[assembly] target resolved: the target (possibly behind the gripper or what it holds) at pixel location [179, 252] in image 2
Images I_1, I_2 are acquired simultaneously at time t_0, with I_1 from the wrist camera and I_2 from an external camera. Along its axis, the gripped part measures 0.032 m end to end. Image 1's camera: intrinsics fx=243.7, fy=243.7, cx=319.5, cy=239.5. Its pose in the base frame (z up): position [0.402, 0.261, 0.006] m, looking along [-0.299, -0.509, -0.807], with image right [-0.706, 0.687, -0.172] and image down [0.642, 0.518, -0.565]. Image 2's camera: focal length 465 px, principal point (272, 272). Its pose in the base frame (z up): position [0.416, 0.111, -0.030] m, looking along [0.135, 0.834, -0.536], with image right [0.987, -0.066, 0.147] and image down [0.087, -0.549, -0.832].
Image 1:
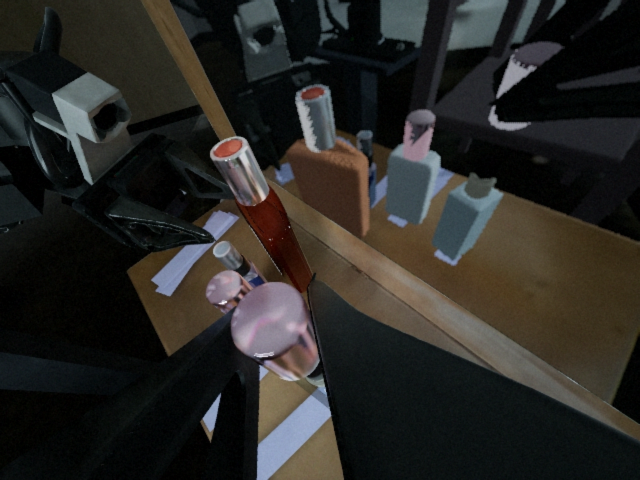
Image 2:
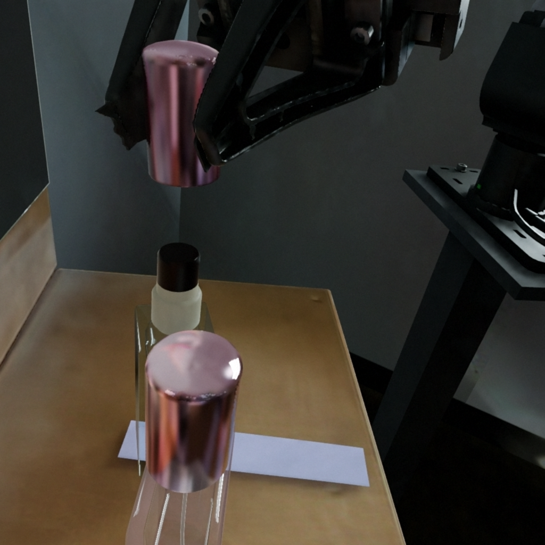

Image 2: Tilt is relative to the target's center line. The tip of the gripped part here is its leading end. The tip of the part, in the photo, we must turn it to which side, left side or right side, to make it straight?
left
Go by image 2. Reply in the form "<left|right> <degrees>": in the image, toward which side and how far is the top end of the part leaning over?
left 3.7
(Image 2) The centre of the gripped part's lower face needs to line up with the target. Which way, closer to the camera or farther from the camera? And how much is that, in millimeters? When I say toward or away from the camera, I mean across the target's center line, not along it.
farther, 0.6 mm
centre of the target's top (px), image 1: (311, 360)
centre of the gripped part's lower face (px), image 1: (294, 348)
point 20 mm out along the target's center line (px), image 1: (300, 351)
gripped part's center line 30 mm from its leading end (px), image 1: (267, 315)
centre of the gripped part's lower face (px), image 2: (185, 173)
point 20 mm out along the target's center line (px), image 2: (182, 190)
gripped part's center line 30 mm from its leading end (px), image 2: (182, 51)
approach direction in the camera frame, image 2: [-0.15, 0.83, 0.54]
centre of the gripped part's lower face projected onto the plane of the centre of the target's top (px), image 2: (181, 253)
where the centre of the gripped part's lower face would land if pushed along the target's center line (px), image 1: (309, 360)
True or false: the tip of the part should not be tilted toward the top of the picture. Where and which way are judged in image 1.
False
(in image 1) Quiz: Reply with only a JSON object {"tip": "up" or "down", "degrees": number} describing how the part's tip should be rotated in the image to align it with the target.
{"tip": "up", "degrees": 2.7}
